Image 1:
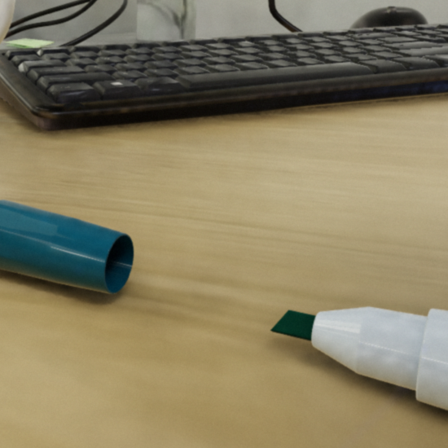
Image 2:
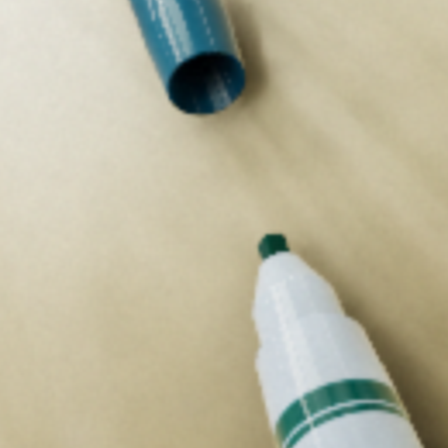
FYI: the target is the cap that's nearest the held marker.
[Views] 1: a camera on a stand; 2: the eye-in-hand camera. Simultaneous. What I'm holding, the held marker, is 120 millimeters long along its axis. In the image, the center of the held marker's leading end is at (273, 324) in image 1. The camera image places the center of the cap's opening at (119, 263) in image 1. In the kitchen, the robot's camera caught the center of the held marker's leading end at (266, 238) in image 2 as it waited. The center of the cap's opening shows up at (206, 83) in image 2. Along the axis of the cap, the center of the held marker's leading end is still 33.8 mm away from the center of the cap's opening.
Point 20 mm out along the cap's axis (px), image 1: (206, 286)
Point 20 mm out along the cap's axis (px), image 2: (236, 161)
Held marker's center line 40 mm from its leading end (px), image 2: (342, 442)
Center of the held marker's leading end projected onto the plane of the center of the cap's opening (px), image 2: (213, 101)
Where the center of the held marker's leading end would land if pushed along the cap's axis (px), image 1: (117, 281)
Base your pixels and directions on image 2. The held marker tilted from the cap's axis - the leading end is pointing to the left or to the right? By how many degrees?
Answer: Right, 1.5°
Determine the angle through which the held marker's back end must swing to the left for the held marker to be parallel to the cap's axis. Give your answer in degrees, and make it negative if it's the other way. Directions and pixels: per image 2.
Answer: -1.5
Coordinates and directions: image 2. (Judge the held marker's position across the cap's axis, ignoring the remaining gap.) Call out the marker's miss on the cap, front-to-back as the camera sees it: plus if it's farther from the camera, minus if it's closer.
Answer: +4 mm
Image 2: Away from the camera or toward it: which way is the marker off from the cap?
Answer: away
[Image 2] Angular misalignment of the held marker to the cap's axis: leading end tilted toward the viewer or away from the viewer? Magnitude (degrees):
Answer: Away, 2.9°
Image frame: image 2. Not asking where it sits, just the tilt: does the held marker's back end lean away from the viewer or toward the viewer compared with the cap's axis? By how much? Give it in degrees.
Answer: Toward, 2.9°
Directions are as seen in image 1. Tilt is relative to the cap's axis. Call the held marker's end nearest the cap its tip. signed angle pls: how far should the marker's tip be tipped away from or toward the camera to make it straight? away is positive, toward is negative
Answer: -2.4°
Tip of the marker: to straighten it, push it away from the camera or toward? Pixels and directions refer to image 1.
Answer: Toward
